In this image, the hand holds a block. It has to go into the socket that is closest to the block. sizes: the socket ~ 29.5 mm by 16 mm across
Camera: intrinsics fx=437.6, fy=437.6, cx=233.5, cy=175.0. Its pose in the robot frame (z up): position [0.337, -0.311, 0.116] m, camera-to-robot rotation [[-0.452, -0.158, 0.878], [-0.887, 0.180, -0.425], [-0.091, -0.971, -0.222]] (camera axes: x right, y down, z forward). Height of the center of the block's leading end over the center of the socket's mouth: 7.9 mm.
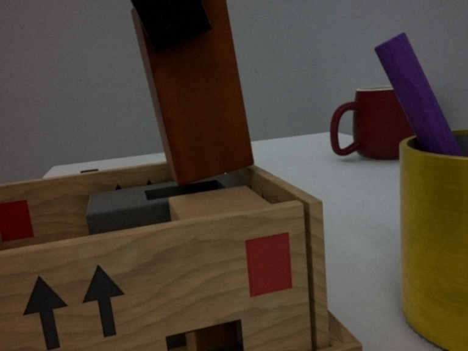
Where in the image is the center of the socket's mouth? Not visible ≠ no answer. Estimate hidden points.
[184, 189]

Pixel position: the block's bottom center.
[211, 170]

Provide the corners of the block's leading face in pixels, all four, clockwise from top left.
[169, 176], [240, 156], [255, 165], [179, 187]

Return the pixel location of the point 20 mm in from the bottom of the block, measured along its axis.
[200, 117]

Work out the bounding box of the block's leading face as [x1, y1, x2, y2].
[169, 156, 255, 187]

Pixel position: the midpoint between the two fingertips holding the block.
[181, 43]

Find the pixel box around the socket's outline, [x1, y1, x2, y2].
[144, 179, 226, 200]

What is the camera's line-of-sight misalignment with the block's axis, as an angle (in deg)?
73 deg

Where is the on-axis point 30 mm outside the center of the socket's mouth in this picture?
[174, 111]

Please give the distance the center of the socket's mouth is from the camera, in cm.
16.9 cm

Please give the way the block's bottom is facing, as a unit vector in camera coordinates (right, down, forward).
[0.18, 0.93, 0.31]

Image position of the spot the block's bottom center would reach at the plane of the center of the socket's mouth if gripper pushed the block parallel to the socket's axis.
[214, 191]

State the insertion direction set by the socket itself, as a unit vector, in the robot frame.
[0.00, 0.00, -1.00]

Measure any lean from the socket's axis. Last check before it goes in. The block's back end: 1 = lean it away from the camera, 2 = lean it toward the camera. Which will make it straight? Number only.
1

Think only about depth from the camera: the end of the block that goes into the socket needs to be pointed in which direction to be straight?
Toward the camera

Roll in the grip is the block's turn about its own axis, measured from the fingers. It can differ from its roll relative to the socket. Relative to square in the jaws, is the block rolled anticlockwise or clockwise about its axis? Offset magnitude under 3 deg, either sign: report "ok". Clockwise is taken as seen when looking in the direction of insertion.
Anticlockwise

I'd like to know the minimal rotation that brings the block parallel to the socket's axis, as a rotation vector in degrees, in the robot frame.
[7, 3, 0]

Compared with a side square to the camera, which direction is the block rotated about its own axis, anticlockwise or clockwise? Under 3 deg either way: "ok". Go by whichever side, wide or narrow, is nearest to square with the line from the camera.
Anticlockwise

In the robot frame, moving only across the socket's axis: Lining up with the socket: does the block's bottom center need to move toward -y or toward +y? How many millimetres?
+y, 7 mm

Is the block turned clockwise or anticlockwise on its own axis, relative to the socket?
Anticlockwise

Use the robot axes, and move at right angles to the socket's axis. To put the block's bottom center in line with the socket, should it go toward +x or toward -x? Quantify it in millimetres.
+x, 12 mm

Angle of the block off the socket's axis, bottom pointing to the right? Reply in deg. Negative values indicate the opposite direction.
6

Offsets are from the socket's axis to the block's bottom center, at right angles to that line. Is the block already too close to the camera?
Yes

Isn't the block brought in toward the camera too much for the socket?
Yes
